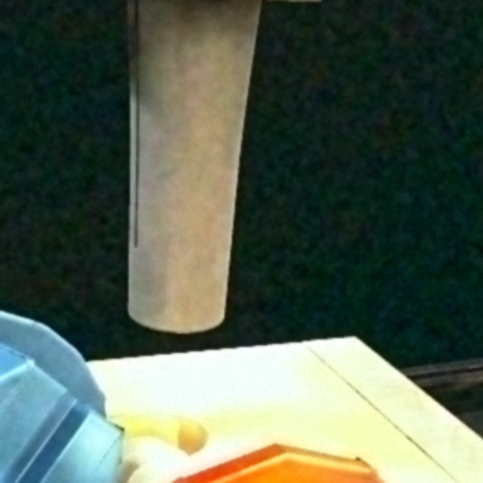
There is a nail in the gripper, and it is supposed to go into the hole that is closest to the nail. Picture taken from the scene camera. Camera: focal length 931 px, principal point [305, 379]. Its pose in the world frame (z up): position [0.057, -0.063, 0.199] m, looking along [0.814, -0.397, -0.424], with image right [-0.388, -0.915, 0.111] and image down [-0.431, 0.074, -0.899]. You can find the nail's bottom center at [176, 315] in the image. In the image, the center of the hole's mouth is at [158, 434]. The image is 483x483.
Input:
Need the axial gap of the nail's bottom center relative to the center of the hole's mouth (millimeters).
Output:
19.4 mm

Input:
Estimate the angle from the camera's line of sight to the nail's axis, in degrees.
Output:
69°

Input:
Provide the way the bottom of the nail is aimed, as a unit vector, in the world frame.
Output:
[-0.01, 0.00, -1.00]

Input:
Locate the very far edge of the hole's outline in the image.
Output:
[159, 411]

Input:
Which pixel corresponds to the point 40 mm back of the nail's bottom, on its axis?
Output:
[192, 29]

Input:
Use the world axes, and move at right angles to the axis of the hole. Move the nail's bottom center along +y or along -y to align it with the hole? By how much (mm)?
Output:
+y, 2.1 mm

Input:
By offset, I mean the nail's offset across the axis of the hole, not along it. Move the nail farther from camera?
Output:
No

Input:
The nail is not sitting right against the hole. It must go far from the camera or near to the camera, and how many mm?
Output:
Near to the camera, by 1.5 mm.

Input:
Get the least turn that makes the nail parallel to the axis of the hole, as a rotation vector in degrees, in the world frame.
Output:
[0, 0, 0]

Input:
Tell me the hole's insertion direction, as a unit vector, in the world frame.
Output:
[0.00, 0.00, -1.00]

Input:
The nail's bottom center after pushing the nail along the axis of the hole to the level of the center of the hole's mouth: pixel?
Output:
[169, 430]

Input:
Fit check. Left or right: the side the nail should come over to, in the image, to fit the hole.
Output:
Left

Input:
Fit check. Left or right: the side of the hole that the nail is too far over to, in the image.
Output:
Right

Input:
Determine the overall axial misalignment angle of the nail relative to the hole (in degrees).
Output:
0°
